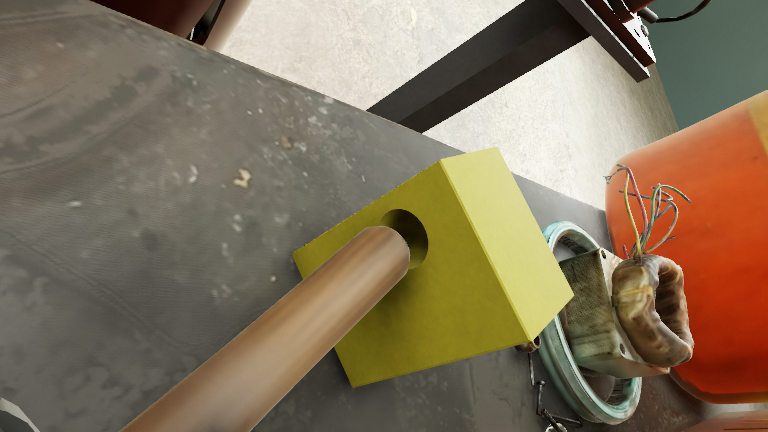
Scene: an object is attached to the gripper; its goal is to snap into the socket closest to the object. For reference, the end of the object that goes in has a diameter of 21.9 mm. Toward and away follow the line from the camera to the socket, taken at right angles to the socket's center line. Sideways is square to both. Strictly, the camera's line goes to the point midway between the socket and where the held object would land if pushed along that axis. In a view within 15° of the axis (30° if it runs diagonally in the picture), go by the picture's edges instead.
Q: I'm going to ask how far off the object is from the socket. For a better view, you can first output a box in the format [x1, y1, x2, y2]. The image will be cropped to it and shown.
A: [190, 110, 470, 390]
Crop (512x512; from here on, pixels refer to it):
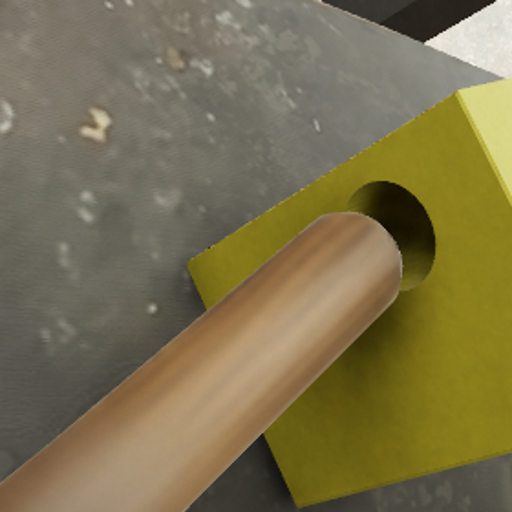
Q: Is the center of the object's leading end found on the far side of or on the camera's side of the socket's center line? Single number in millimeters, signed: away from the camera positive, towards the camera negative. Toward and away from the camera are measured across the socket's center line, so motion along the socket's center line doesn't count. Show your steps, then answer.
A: Leading end at (367, 248), socket at (387, 236)
Gap along the axis ≈ 3.3 mm
Pushed straight in, it lands at (377, 244)
Its miss has a component of 12.6 px away from the camera
Scale that way ≈ 3.84 px/mm
Offset = 12.6 / 3.84 = 3.3 mm
So: 3.3
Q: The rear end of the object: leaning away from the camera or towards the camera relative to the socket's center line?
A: Away
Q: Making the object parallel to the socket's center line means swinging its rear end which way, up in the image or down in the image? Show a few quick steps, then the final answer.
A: Leading end at (367, 248)
50 mm back along its center line: (190, 410)
If it were straight, that would be at (173, 331)
The difference has a component of 80.9 px down in the image
At about 6.36 px/mm, that's 80.9 / 6.36 = 12.7 mm
Its rear end leans asin(12.7 / 50) = 15° that way, so its leading end points up in the image
So: Up
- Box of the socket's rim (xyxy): [343, 180, 435, 291]
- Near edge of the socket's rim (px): (430, 218)
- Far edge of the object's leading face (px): (339, 258)
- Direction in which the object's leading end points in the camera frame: [0.58, -0.48, 0.66]
